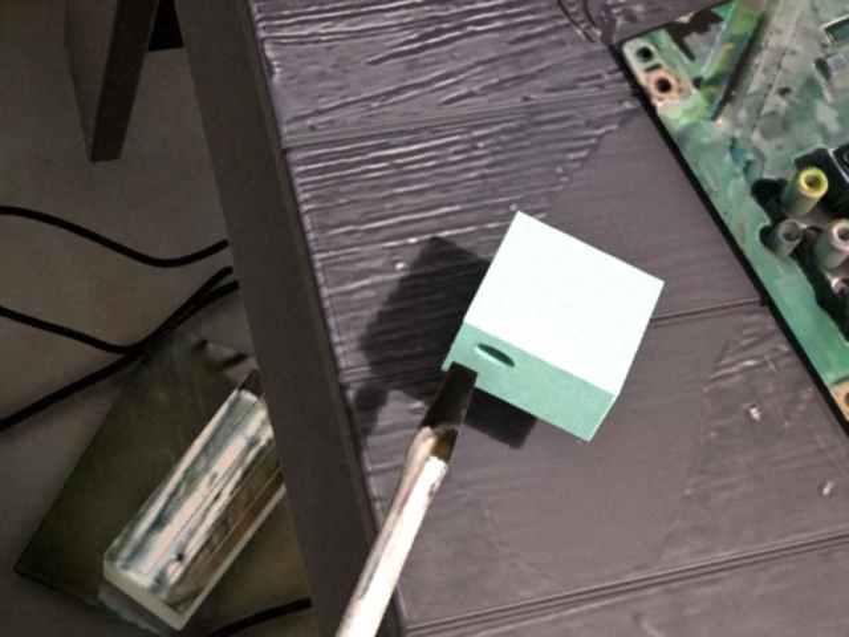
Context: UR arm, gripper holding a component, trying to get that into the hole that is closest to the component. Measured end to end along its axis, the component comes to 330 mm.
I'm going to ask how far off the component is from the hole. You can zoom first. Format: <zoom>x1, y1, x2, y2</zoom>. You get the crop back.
<zoom>390, 300, 560, 470</zoom>
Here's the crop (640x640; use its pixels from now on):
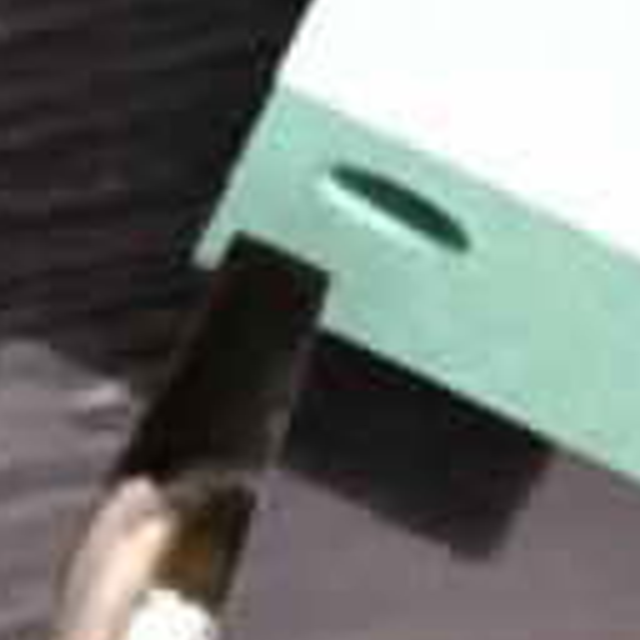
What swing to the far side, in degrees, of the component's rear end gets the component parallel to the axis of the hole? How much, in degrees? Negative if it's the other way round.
-6
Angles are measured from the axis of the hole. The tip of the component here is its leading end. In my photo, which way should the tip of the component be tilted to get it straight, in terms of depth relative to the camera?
Away from the camera
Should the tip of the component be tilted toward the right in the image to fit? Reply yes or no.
yes
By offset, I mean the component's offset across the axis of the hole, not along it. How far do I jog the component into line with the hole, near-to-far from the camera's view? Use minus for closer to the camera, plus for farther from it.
-4.0 mm
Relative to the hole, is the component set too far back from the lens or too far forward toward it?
Too far back from the lens, 4.0 mm.
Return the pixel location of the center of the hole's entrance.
(391, 209)
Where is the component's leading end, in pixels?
(284, 253)
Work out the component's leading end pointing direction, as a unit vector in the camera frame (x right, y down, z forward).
[0.33, -0.77, 0.55]
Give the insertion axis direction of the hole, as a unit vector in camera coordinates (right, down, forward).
[0.36, -0.69, 0.63]
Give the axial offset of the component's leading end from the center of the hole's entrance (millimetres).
3.0 mm
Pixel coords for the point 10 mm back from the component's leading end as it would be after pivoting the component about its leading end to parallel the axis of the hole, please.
(221, 381)
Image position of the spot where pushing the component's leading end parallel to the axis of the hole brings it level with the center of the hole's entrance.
(302, 216)
